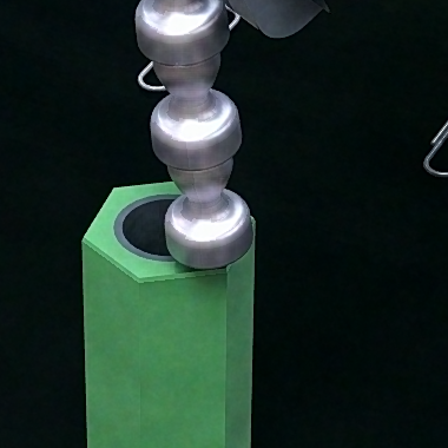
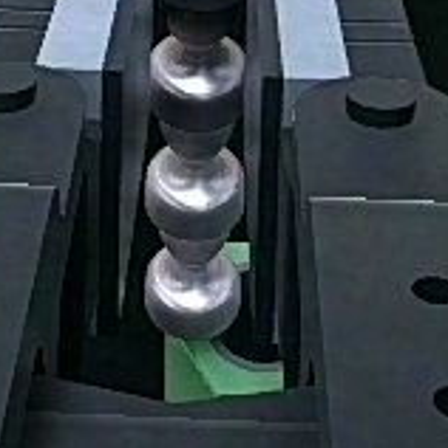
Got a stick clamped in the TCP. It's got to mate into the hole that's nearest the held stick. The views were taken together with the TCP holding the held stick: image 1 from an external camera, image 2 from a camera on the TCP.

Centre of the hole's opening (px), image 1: x=168, y=227
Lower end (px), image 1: x=210, y=241
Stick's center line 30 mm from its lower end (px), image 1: x=185, y=50
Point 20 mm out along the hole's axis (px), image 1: x=168, y=95
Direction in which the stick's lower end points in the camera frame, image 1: [0.10, 0.71, 0.69]
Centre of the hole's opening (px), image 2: x=262, y=314
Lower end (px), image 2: x=192, y=302
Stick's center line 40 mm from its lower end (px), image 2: x=198, y=34
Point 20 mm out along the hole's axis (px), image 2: x=269, y=210
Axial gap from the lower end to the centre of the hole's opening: 3 mm
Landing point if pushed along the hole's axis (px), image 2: x=192, y=314
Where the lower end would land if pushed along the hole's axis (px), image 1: x=210, y=257
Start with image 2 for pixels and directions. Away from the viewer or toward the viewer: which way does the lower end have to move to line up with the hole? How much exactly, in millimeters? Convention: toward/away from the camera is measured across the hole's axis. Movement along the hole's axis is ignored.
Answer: 0 mm
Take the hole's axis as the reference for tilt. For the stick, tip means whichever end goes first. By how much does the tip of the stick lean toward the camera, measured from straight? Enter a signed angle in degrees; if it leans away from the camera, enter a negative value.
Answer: 7.4°
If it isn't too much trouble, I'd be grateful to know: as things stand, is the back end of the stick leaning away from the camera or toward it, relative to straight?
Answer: Away
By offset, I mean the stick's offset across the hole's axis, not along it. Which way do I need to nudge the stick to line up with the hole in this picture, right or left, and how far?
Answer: Right, 8 mm
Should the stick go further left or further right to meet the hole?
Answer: right
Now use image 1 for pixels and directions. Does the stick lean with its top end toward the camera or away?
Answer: toward
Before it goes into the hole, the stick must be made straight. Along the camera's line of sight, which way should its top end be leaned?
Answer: Away from the camera
